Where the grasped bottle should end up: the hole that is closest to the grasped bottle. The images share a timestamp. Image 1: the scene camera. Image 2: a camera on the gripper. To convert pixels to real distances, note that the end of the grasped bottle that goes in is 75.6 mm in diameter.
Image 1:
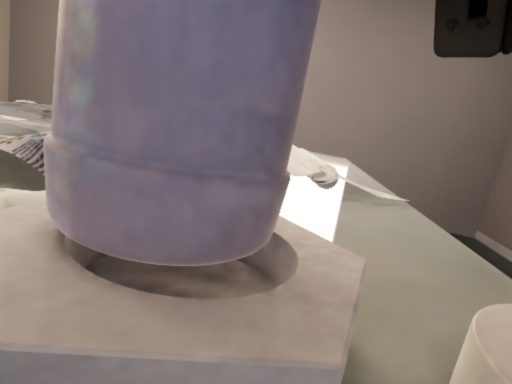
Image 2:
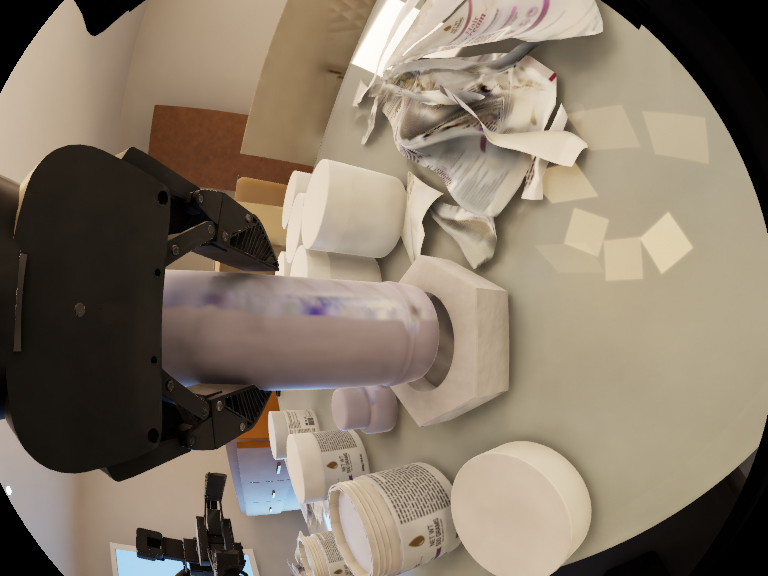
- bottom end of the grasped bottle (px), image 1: (168, 223)
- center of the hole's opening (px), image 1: (190, 238)
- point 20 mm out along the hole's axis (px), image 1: (198, 182)
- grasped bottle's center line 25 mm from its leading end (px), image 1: (178, 153)
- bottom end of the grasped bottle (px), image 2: (411, 333)
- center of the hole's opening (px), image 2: (419, 341)
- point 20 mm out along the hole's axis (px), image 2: (397, 342)
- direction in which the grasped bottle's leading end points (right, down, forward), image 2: [0.87, 0.07, 0.49]
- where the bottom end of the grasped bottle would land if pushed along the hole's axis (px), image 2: (415, 333)
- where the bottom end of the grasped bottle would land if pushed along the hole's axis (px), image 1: (167, 232)
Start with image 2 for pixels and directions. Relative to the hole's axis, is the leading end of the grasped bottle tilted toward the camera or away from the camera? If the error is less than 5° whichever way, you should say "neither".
neither
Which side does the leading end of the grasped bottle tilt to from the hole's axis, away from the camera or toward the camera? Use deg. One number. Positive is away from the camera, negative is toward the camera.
+0.2
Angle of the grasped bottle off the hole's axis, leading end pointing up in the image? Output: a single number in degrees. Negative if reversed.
+0.4
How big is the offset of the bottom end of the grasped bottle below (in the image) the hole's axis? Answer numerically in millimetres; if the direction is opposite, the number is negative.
-7
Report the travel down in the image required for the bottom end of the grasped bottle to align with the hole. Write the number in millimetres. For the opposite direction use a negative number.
+7
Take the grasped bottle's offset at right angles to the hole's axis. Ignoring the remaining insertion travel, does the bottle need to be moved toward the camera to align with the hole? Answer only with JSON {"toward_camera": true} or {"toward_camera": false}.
{"toward_camera": true}
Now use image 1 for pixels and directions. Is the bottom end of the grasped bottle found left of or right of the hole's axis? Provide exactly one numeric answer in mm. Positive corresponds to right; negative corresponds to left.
-8
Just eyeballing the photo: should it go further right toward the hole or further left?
It should go further right.
